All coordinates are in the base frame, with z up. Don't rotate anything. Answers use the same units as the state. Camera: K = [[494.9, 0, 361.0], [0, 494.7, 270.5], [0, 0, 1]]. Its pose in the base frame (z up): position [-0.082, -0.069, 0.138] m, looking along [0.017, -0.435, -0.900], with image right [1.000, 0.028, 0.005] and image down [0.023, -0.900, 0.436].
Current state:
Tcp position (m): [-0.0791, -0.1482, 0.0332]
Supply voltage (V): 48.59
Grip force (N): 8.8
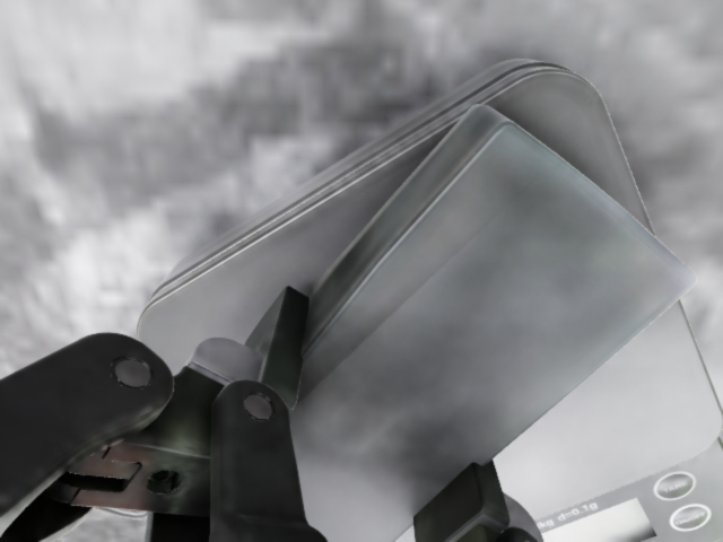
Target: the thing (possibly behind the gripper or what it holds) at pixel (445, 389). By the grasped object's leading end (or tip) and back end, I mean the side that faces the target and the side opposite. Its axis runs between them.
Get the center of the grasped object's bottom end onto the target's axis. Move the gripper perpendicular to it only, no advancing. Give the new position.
[-0.0586, -0.1620, 0.0332]
